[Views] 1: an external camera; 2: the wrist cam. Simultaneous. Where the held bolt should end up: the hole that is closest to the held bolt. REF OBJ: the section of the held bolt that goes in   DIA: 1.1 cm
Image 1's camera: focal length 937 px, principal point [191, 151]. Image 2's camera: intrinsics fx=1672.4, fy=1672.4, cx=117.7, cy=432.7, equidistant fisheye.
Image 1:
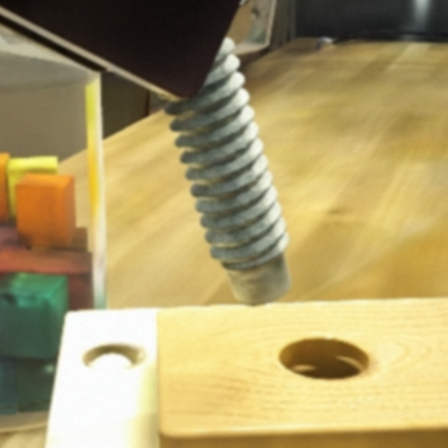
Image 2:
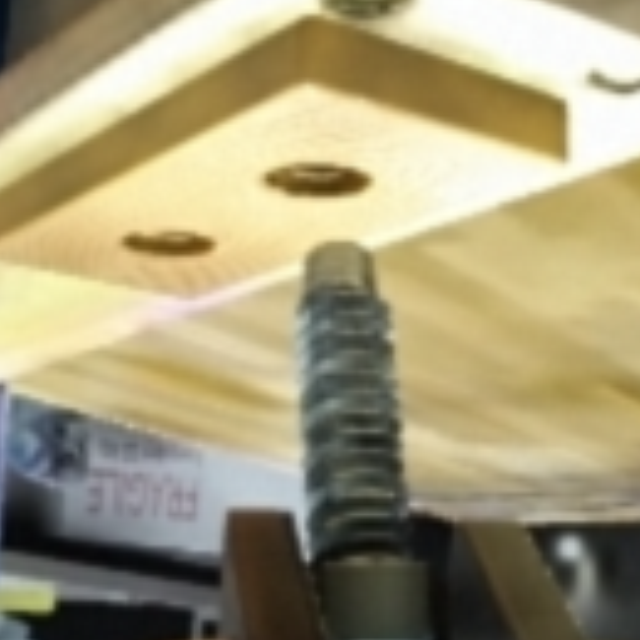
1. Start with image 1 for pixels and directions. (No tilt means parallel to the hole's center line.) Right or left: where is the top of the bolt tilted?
left
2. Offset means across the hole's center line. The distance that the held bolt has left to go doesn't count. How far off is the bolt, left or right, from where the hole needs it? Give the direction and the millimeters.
9 mm left
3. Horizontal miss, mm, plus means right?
-9 mm
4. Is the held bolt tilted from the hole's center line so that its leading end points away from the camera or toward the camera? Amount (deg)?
away, 7°
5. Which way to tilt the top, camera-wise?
Away from the camera.
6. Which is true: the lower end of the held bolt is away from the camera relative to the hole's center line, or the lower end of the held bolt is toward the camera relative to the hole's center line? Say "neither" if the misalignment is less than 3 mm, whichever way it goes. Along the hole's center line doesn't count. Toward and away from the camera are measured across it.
toward
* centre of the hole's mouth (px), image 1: [323, 356]
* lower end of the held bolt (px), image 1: [264, 292]
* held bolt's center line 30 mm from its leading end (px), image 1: [205, 101]
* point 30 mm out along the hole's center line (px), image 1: [329, 166]
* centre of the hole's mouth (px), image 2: [319, 182]
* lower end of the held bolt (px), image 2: [337, 256]
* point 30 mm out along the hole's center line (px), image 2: [310, 419]
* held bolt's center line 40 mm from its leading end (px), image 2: [361, 577]
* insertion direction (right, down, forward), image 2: [0.06, -0.98, 0.17]
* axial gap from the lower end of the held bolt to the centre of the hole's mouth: 12 mm
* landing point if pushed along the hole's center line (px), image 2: [340, 155]
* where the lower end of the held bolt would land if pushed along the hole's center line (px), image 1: [263, 370]
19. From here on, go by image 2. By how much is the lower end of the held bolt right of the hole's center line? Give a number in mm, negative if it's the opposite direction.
+3
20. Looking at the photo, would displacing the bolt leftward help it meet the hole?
Yes
